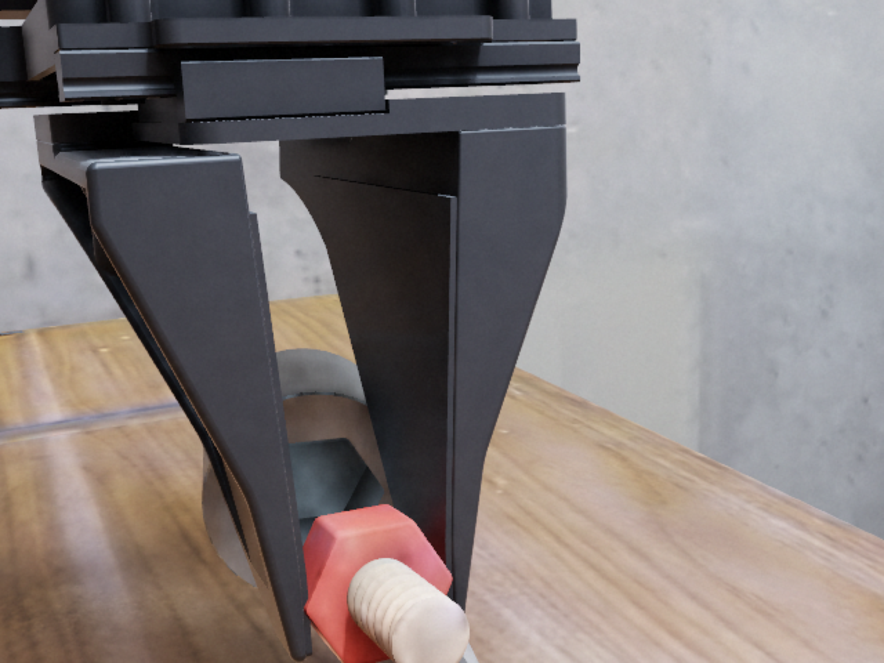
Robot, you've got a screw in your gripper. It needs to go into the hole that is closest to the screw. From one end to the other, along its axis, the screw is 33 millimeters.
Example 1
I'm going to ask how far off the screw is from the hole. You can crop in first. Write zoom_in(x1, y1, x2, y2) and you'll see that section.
zoom_in(130, 263, 530, 663)
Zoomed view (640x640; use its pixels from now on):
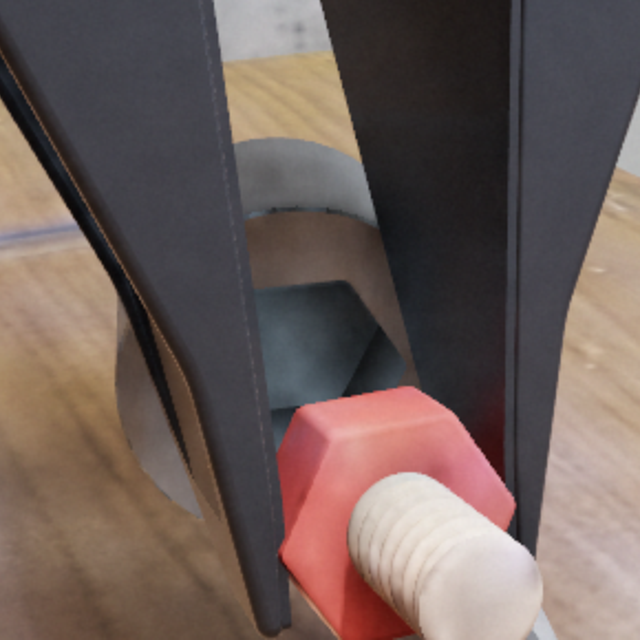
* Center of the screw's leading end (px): (361, 495)
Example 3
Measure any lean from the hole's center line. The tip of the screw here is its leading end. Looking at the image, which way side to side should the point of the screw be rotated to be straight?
Right
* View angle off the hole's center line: 22°
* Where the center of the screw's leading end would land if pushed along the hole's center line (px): (328, 384)
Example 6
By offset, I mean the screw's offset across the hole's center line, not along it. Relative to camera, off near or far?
Far
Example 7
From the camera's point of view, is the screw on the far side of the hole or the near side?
The far side
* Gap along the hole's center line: 31.6 mm
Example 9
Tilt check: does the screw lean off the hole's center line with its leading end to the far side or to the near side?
Far side
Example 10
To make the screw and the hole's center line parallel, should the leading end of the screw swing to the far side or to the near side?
Near side
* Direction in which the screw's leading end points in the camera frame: [-0.40, -0.08, 0.91]
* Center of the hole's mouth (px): (296, 378)
